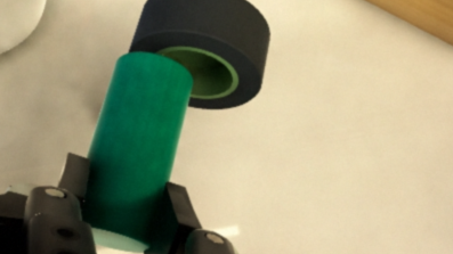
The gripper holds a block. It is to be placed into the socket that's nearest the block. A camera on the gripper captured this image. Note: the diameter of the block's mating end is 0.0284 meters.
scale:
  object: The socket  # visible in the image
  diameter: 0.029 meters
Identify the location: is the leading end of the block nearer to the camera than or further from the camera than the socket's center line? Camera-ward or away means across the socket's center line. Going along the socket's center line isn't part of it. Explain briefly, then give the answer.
Leading end at (154, 72), socket at (193, 74)
Gap along the axis ≈ 5.2 mm
Pushed straight in, it lands at (158, 60)
Its miss has a component of 3.7 px nearer to the camera
Scale that way ≈ 1.49 px/mm
Offset = 3.7 / 1.49 = 2.5 mm
Answer: Nearer
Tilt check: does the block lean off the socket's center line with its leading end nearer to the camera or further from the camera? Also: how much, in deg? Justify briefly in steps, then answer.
Leading end at (154, 72)
50 mm back along its center line: (117, 206)
If it were straight, that would be at (115, 203)
The difference has a component of 3.1 px further from the camera
At about 0.98 px/mm, that's 3.1 / 0.98 = 3.2 mm
Its tail end leans asin(3.2 / 50) = 4° that way, so its leading end points nearer to the camera
Answer: 4° nearer
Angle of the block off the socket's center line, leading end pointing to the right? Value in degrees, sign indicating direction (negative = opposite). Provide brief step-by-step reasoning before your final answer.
Leading end at (154, 72)
50 mm back along its center line: (117, 206)
If it were straight, that would be at (115, 203)
The difference has a component of 2.1 px to the right
At about 3.19 px/mm, that's 2.1 / 3.19 = 0.7 mm
Its tail end leans asin(0.7 / 50) = 1° that way, so its leading end points to the left
Answer: -1
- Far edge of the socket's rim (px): (186, 93)
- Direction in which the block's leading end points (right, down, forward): [0.22, -0.87, 0.44]
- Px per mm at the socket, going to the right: 2.7
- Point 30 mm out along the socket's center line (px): (174, 146)
